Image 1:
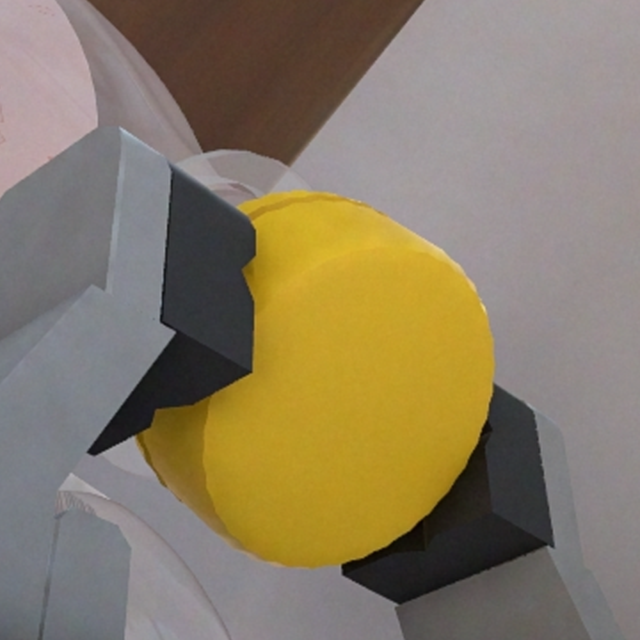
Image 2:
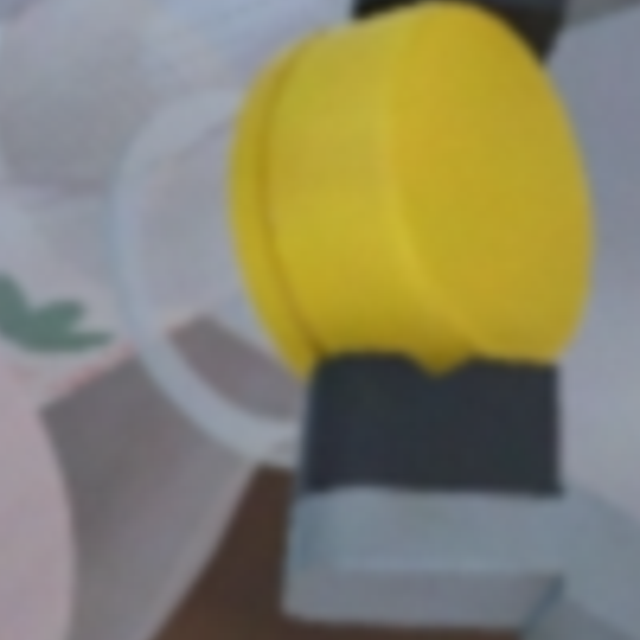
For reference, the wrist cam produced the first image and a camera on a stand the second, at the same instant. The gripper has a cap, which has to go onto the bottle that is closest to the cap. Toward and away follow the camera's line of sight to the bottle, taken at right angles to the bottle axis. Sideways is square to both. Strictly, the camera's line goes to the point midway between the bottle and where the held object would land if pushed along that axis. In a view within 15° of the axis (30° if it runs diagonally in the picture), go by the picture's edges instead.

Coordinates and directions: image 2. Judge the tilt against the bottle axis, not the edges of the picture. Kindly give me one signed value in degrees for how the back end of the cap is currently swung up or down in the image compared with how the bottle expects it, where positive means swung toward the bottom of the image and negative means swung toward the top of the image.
+12°
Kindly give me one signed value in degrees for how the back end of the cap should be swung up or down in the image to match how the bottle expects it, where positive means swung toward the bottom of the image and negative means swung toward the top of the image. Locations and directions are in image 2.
-12°
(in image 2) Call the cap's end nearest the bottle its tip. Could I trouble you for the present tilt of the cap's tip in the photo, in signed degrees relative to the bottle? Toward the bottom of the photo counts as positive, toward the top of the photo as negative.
-12°
